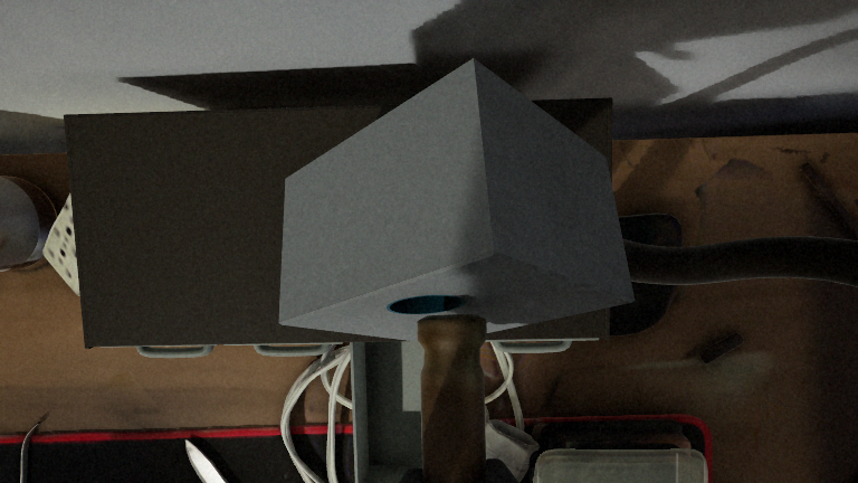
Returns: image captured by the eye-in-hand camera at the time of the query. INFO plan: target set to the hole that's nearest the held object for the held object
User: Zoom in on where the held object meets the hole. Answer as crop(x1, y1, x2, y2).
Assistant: crop(300, 183, 600, 483)
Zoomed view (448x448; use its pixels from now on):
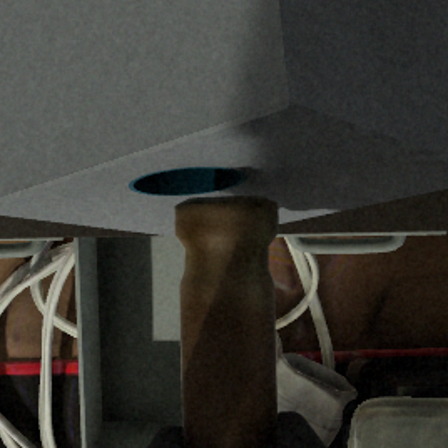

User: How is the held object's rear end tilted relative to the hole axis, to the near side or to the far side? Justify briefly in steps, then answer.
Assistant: If it were straight, the held object would be seen about 78° from end-on
It's seen about 88° from end-on
Its rear end leans 88 - 78 = 10° to the far side, so its leading end points to the near side
Final answer: far side

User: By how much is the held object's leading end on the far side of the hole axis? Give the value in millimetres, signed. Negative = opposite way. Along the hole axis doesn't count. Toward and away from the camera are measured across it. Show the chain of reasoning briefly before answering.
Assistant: Leading end at (225, 196), hole at (187, 182)
Gap along the axis ≈ 2.9 mm
Pushed straight in, it lands at (224, 176)
Its miss has a component of 3.9 px to the near side
Scale that way ≈ 1.67 px/mm
Offset = 3.9 / 1.67 = 2.3 mm
Final answer: -2.3

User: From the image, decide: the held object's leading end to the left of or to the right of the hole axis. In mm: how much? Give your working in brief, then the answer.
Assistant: Leading end at (225, 196), hole at (187, 182)
Gap along the axis ≈ 2.9 mm
Pushed straight in, it lands at (224, 176)
Its miss has a component of 36.9 px right
Scale that way ≈ 6.95 px/mm
Offset = 36.9 / 6.95 = 5.3 mm
Final answer: right, 5.3 mm

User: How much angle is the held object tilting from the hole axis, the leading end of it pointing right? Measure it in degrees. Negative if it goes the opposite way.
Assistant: 1

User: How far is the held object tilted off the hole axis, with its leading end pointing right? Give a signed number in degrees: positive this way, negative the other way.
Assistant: 1

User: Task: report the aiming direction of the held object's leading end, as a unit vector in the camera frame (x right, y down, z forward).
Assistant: [-0.05, -0.98, 0.17]

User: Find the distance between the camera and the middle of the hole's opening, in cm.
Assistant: 11.4 cm

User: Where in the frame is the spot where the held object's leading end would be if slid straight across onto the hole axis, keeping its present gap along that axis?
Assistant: (188, 202)

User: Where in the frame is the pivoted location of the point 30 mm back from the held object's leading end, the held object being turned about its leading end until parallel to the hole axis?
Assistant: (242, 427)
